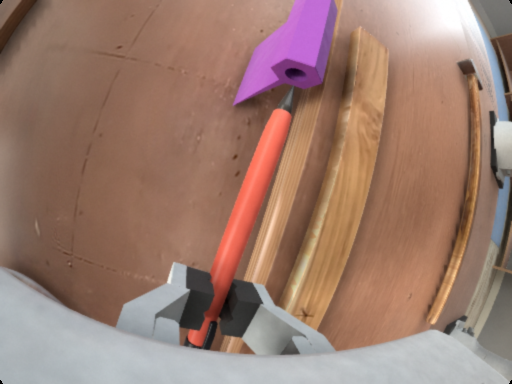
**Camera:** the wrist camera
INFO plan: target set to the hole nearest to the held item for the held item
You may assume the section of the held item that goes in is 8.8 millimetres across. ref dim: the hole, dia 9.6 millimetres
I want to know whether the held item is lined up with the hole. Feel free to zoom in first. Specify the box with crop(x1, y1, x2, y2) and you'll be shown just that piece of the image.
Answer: crop(240, 30, 370, 160)
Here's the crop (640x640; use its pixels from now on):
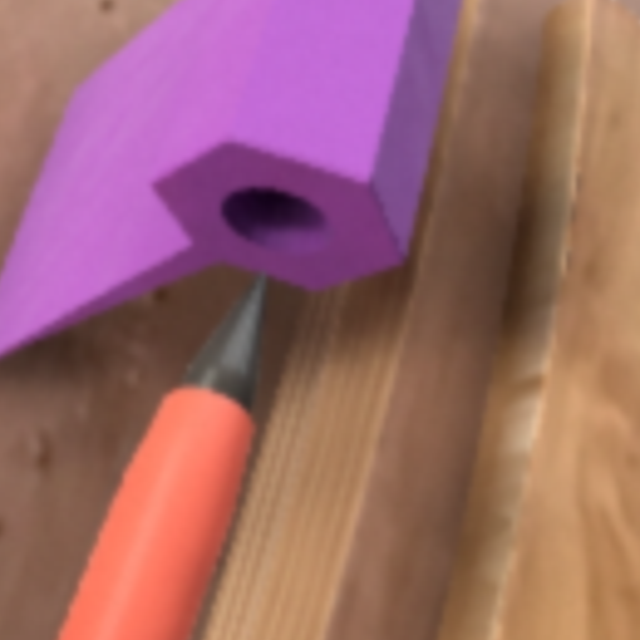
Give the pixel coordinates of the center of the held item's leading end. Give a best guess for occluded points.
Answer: (263, 274)
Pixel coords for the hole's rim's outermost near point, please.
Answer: (285, 191)
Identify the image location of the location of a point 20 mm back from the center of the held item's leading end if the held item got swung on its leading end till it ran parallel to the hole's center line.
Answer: (199, 488)
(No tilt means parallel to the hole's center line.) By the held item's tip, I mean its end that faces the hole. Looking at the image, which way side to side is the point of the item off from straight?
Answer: Right
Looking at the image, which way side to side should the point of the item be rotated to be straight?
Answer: Left
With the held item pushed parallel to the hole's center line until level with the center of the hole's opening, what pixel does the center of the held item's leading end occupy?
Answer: (278, 224)
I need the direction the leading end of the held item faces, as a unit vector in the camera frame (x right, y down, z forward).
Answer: [0.35, -0.94, 0.04]
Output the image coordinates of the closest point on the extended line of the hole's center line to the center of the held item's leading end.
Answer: (262, 271)
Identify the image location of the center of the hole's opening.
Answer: (276, 221)
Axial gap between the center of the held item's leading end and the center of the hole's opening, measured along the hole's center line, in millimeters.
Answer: 5.3 mm
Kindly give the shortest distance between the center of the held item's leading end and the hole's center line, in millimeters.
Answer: 0.4 mm
